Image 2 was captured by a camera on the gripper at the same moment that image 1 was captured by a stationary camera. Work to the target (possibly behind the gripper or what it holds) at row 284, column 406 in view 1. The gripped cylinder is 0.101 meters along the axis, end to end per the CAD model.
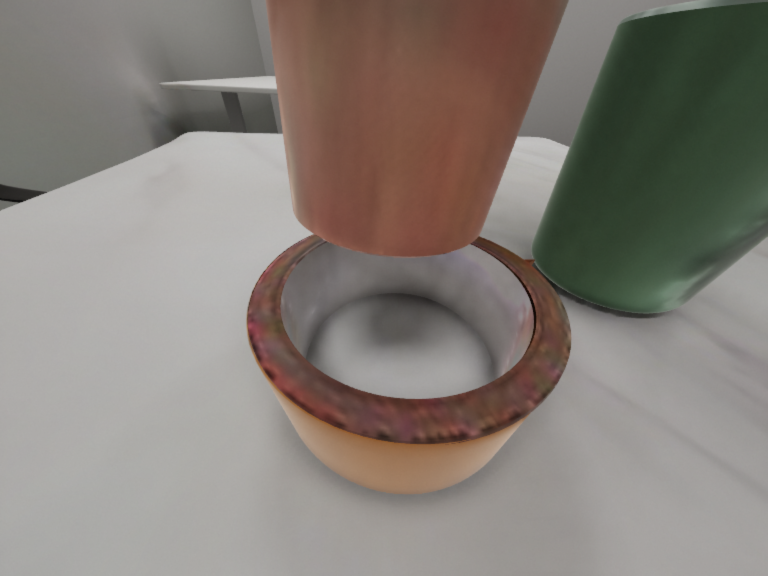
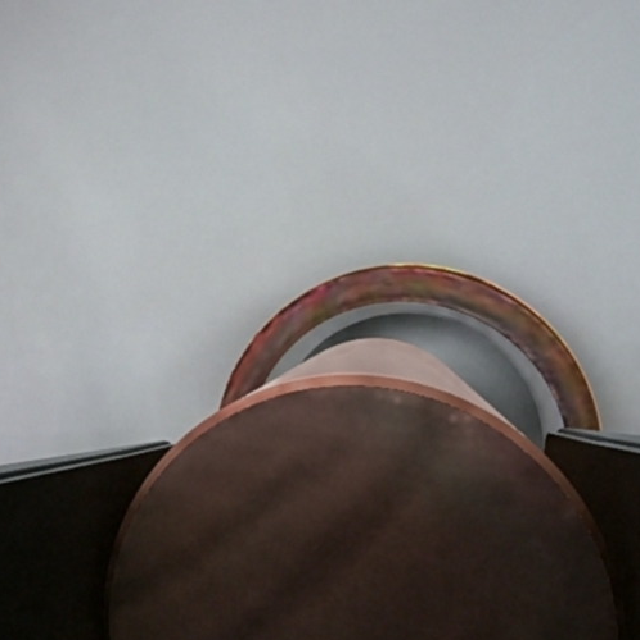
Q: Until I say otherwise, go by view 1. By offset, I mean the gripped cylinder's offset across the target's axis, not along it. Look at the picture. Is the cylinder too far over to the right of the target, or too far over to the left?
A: left

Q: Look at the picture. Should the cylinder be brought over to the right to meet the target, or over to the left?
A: right

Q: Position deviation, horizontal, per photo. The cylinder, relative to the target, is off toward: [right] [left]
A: Left

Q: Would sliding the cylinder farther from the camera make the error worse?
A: No

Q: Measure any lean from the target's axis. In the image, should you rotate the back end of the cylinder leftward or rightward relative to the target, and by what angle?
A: Leftward, 4°

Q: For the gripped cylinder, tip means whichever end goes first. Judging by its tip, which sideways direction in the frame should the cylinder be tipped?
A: Right

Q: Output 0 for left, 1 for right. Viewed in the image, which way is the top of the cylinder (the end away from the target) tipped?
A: 1
